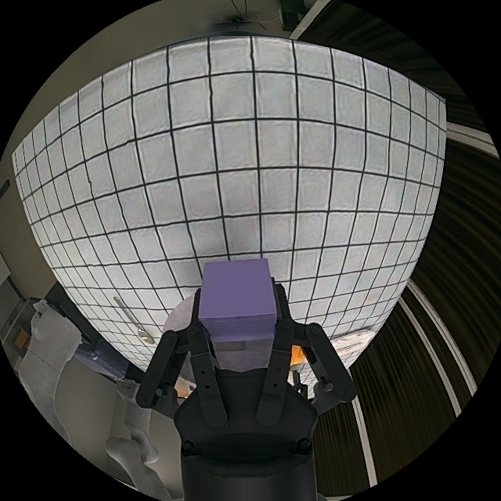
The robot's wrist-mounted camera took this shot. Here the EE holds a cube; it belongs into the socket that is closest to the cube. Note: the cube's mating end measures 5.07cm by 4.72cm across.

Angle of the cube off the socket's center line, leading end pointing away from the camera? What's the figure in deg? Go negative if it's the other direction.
10
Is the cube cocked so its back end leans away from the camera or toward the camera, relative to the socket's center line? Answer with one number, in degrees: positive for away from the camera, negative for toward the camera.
-10
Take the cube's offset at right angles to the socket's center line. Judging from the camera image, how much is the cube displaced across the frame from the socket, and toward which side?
26 mm toward the right
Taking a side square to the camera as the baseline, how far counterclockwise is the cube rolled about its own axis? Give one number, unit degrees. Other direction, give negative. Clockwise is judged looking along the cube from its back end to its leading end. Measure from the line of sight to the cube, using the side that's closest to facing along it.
-7
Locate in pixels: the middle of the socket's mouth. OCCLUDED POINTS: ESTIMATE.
(217, 328)
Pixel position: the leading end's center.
(243, 316)
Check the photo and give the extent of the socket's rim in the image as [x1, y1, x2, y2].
[186, 306, 246, 351]
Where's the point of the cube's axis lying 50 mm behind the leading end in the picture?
(237, 284)
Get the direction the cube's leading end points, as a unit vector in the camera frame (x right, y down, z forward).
[0.05, 0.73, 0.69]
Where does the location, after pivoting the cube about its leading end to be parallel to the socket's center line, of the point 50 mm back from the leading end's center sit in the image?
(236, 275)
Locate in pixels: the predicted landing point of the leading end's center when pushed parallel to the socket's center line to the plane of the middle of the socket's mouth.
(244, 324)
